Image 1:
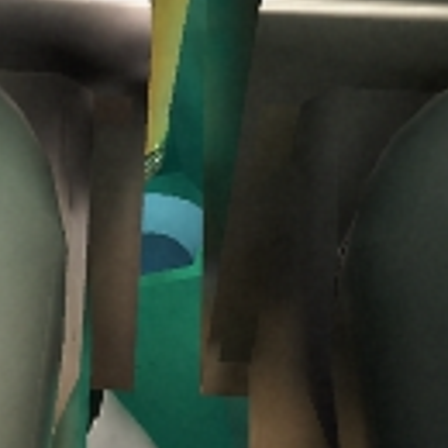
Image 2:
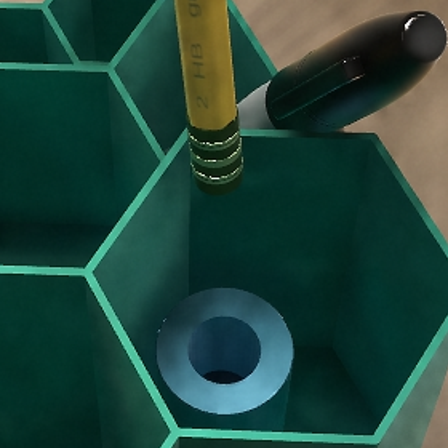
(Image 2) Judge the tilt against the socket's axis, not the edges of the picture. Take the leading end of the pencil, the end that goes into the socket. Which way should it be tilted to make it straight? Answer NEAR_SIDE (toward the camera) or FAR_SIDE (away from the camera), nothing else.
FAR_SIDE

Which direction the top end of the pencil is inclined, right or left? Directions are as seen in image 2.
It is inclined to the left.

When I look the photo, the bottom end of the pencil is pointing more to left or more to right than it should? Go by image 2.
right

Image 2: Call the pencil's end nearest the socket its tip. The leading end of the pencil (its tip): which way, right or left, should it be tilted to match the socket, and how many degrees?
Left, 5.6°

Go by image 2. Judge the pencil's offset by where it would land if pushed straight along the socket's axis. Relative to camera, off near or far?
Far

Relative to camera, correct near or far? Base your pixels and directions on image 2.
Near

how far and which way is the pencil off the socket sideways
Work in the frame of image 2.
2 mm left
